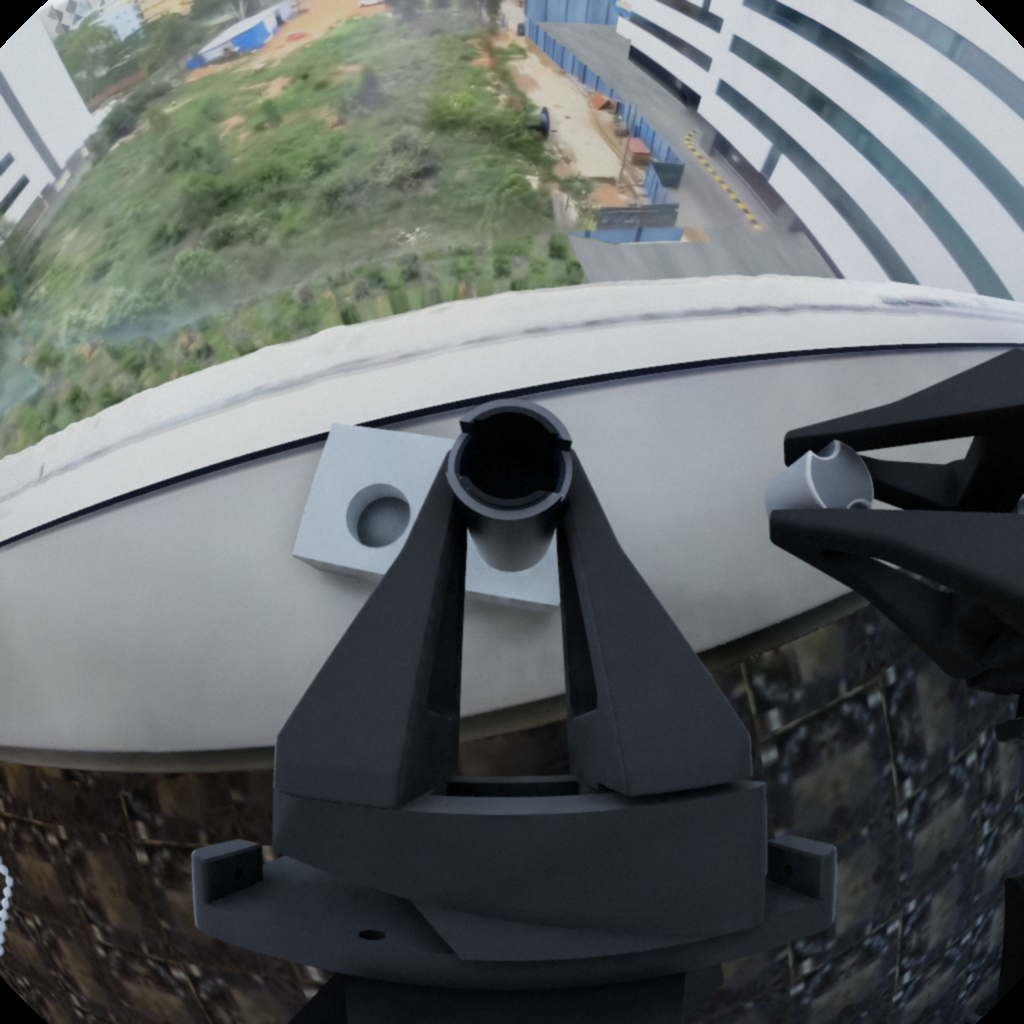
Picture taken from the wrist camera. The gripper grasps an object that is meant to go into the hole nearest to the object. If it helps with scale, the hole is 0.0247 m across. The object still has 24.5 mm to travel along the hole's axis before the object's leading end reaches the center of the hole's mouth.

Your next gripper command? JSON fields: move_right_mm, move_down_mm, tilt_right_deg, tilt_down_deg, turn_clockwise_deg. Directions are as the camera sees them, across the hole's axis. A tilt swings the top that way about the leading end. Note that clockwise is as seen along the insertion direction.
{"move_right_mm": -0.2, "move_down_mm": -5.1, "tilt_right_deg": 1, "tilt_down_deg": -2, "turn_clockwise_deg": 0}
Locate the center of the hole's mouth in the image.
(510, 537)
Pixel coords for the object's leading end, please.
(512, 533)
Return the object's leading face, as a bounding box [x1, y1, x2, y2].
[473, 496, 551, 572]
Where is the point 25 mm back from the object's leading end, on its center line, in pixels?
(511, 510)
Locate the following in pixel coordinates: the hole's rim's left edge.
(475, 537)
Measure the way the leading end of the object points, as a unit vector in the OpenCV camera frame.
[0.01, 0.27, 0.96]
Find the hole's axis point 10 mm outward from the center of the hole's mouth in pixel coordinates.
(511, 530)
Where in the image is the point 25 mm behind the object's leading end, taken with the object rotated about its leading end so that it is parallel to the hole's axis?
(514, 507)
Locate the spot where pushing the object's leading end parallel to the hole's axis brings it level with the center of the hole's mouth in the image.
(511, 551)
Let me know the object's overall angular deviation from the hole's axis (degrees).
3
